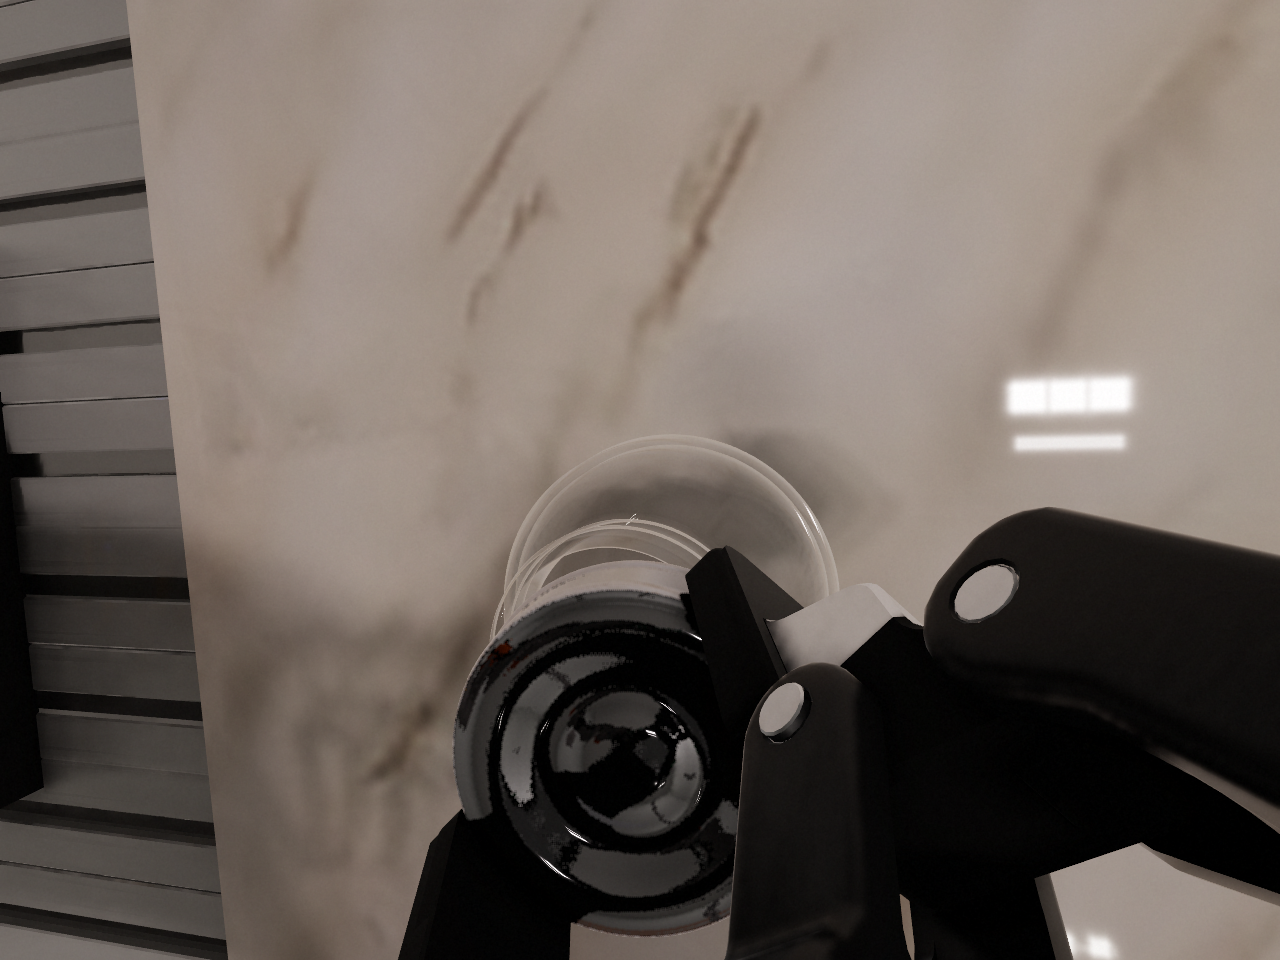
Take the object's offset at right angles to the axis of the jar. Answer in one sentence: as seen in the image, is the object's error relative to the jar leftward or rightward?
Its error is rightward.
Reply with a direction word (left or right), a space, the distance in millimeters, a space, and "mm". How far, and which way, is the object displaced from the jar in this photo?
right 8.8 mm
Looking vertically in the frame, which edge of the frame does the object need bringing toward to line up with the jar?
The top edge
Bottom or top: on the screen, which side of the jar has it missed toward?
bottom
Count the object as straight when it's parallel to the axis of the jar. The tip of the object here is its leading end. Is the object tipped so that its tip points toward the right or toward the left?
Its tip points toward the left.
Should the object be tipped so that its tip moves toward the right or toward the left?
Its tip should move toward the right.
